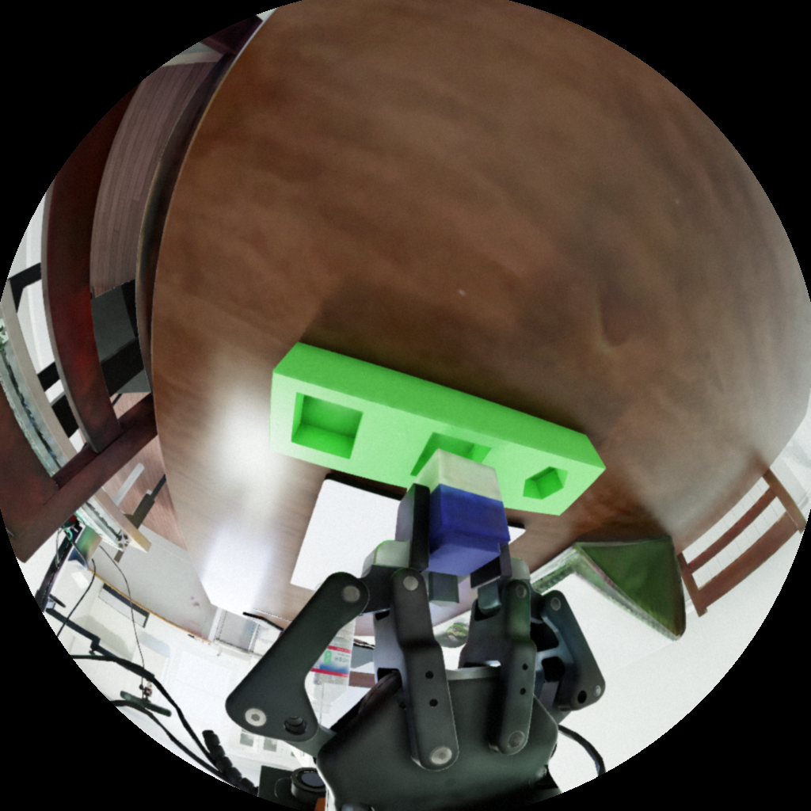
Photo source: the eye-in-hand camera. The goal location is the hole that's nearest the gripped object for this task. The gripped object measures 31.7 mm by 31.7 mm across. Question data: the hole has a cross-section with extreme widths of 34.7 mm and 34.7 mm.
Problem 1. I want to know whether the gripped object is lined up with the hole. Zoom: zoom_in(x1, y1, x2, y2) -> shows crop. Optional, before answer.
zoom_in(320, 350, 600, 630)
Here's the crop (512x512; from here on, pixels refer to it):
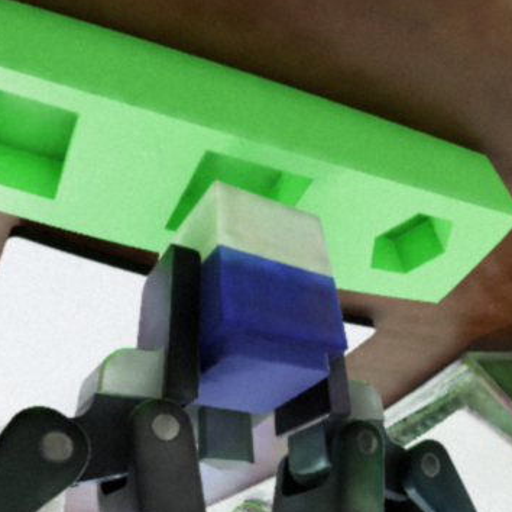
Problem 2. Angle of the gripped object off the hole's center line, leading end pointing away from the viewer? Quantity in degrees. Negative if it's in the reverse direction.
-1
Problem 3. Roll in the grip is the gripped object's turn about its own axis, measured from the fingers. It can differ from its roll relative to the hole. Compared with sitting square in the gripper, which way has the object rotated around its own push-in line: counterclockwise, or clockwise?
It has rotated clockwise, by 3 degrees.
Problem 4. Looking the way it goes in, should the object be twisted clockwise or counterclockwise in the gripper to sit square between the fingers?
It should be twisted counterclockwise in the gripper.
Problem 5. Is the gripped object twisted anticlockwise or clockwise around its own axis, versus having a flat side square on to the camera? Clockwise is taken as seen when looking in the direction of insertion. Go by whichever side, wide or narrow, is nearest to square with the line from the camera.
clockwise
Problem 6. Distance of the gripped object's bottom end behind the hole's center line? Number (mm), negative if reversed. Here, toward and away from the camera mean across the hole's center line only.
-8.5
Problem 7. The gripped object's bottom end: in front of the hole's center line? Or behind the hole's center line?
in front
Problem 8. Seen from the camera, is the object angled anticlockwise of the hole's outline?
No
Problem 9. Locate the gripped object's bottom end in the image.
(238, 235)
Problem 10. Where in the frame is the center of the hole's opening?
(237, 205)
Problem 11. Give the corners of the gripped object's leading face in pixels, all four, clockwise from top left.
(214, 178), (320, 215), (256, 280), (158, 252)
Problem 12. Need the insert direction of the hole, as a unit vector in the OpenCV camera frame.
[0.03, -0.57, 0.82]
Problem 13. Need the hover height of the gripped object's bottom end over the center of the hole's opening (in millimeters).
19.2 mm
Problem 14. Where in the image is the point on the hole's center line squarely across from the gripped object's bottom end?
(242, 255)
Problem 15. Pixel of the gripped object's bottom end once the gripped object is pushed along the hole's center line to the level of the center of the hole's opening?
(232, 185)
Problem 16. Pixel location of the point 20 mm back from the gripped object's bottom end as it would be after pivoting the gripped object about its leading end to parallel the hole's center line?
(244, 297)
